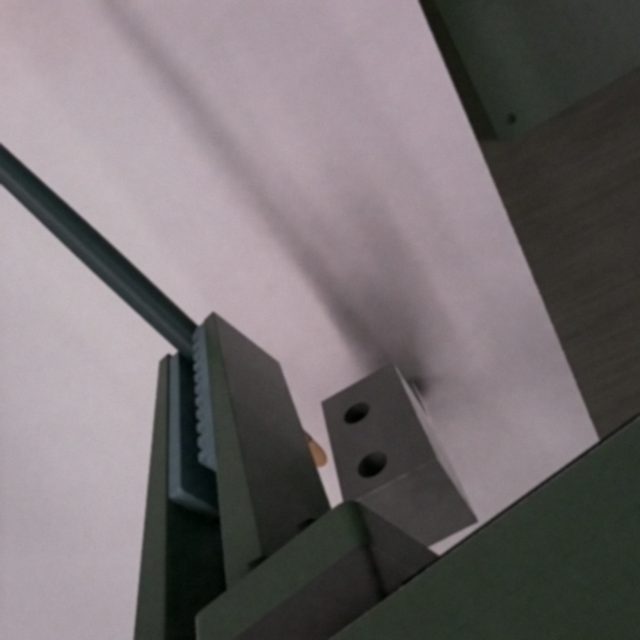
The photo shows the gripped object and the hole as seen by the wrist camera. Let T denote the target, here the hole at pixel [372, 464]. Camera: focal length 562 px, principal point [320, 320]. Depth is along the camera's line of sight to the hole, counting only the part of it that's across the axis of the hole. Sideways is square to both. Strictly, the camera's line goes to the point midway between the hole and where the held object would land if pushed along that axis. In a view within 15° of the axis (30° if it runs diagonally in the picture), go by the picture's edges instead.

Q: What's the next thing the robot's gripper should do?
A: Swing the gripped object's rear end 7° to the right and 14° nearer to the camera, pivoting on its leading end. Move the gripped object 10.5 mm to the right and 1.7 mm further from the camera. Then slide it straight in.
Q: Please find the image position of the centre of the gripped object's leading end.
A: [324, 465]
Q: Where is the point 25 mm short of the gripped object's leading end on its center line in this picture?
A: [260, 405]
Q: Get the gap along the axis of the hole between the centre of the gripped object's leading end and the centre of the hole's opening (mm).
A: 12.2
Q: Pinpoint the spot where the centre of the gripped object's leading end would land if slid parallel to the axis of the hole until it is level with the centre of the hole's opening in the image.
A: [346, 491]
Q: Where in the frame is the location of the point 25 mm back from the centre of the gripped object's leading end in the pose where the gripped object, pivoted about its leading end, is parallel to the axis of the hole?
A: [274, 404]
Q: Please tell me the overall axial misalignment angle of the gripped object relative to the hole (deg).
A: 15
